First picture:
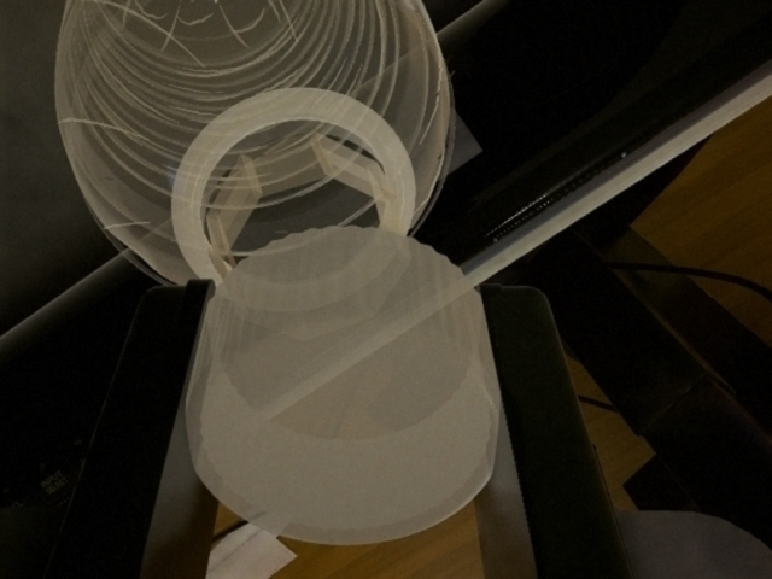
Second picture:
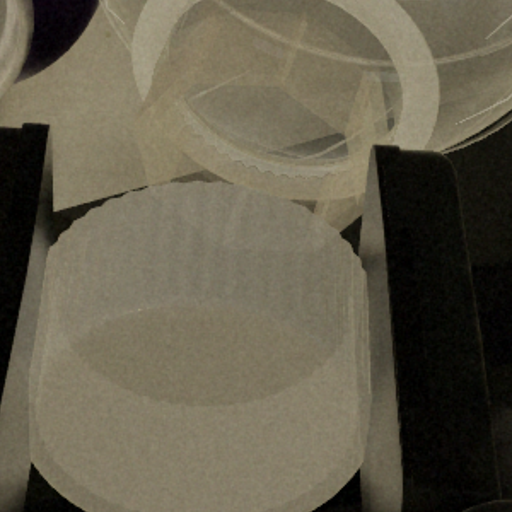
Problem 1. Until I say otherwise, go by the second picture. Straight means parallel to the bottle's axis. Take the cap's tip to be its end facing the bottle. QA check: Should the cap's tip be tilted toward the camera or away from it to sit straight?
The tip should be tilted 4° toward the camera.
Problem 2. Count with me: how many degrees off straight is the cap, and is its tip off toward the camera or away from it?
4 degrees, away from the camera.
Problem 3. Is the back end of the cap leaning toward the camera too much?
Yes
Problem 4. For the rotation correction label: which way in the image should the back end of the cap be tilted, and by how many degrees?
Left, 12°
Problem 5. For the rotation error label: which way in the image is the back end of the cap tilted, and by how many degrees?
Right, 12°
